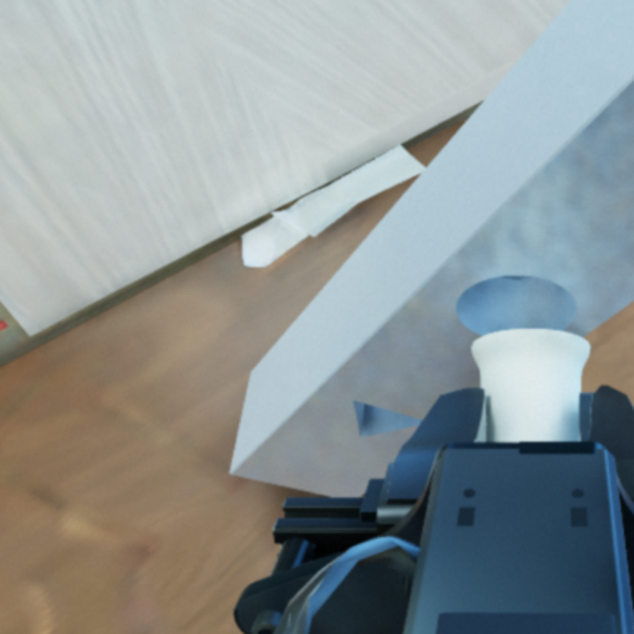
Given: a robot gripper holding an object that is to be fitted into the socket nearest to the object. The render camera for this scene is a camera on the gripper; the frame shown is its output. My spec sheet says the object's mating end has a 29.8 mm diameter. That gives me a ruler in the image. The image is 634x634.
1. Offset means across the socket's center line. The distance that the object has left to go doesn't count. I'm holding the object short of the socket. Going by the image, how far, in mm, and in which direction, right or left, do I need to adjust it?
4 mm, left

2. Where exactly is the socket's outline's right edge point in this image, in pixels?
(577, 310)

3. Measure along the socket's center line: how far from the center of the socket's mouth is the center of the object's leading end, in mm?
10 mm

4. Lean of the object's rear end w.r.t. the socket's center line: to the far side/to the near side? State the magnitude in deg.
far side, 13°

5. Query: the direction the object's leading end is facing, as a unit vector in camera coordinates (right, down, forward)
[0.00, -0.92, 0.39]

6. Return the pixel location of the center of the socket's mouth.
(516, 310)

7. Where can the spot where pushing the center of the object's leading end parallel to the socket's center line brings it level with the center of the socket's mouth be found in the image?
(530, 314)

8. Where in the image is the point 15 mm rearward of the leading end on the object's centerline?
(530, 405)

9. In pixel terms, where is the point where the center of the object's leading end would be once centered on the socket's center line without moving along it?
(516, 343)

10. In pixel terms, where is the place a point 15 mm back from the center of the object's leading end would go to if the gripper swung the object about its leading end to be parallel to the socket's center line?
(531, 400)

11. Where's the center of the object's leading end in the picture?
(530, 347)

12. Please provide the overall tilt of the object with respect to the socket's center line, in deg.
13°
